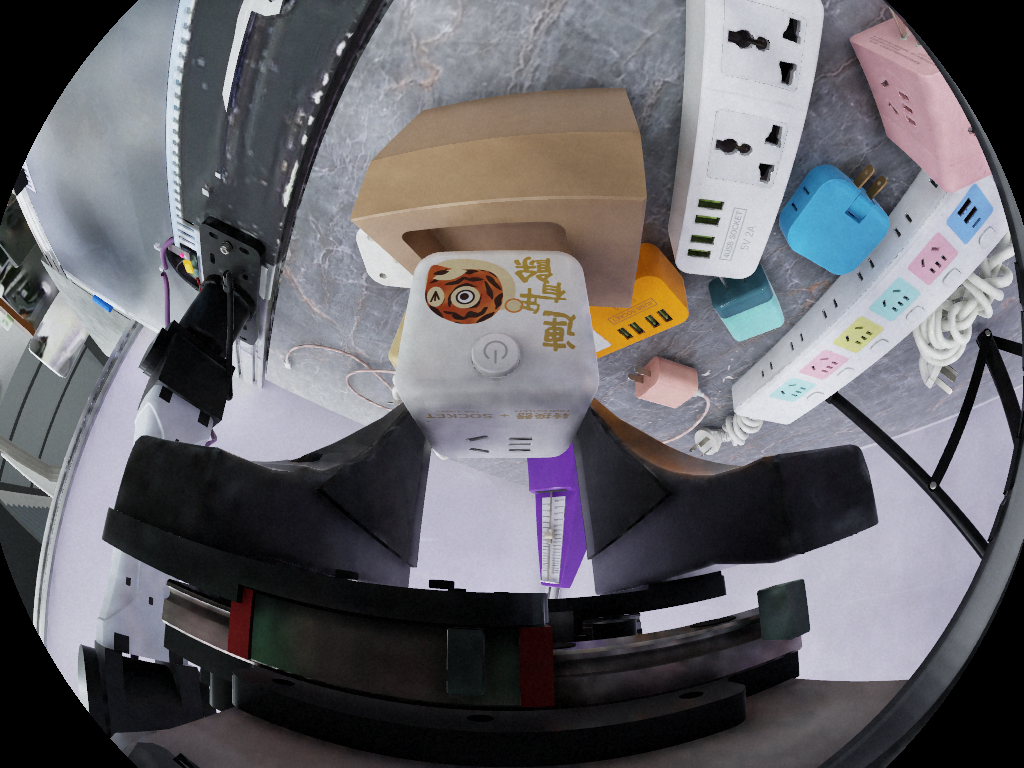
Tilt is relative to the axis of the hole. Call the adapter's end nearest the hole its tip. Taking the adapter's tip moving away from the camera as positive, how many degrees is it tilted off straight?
19°

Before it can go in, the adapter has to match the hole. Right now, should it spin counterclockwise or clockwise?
counterclockwise

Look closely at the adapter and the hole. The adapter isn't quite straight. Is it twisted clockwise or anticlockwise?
clockwise

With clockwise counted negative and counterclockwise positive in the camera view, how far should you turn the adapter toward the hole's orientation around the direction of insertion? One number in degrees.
+13°

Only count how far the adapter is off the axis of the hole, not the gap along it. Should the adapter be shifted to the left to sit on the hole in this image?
Yes

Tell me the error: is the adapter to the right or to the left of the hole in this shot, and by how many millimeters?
To the right, 2.7 millimeters

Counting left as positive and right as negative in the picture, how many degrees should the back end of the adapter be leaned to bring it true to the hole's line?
5°
